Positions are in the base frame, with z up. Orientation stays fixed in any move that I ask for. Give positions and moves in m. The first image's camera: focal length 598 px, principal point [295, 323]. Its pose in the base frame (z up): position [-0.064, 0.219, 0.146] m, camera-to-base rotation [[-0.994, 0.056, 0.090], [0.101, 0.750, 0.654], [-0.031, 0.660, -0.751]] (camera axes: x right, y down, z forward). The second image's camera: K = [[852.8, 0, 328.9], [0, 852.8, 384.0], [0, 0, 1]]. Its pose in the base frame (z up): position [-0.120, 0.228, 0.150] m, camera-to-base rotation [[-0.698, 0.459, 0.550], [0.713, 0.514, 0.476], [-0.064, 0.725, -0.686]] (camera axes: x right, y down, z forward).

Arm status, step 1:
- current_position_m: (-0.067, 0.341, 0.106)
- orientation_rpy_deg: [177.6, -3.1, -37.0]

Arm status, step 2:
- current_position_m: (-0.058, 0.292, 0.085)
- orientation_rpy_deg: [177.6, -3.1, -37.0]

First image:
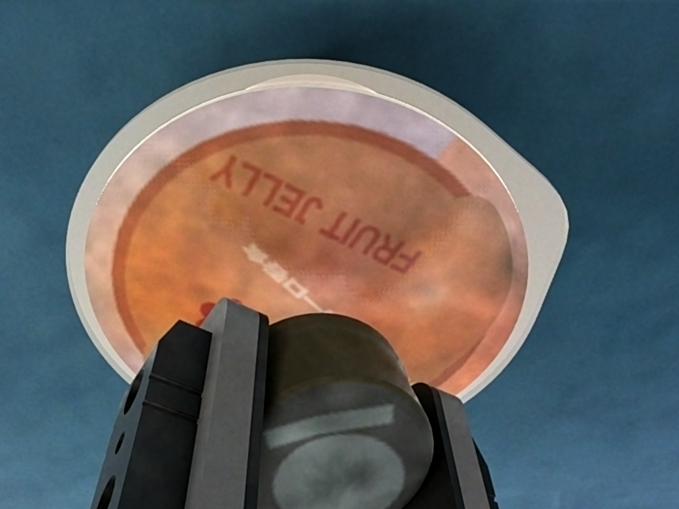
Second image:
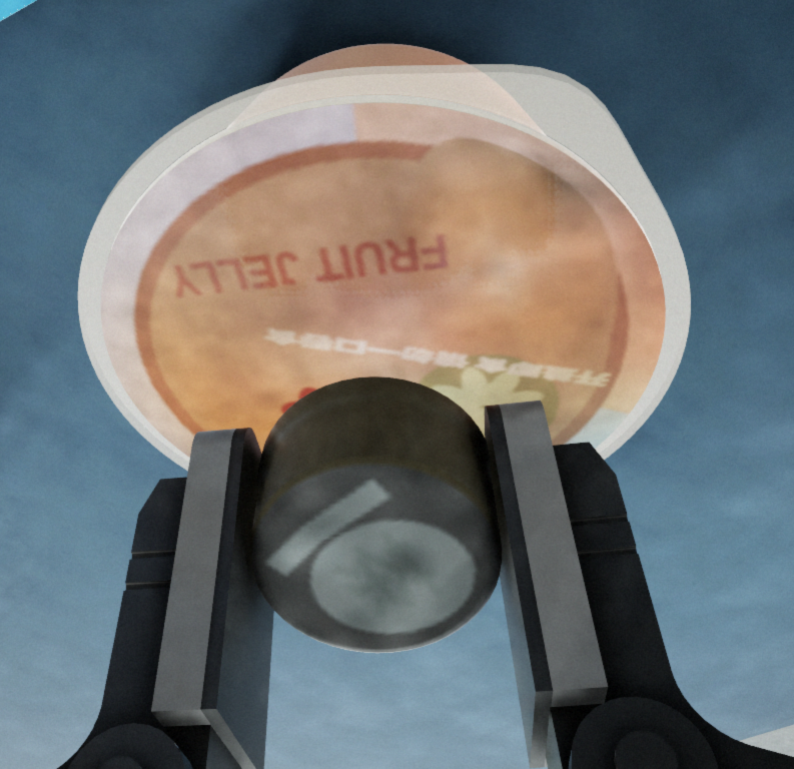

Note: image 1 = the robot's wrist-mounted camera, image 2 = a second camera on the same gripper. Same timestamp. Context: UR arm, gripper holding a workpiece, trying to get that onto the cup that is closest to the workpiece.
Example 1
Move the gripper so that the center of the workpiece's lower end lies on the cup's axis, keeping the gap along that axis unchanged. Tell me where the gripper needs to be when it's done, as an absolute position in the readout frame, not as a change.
(-0.058, 0.292, 0.085)
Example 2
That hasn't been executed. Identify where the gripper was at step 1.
(-0.067, 0.341, 0.106)
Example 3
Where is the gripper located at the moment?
(-0.058, 0.292, 0.085)
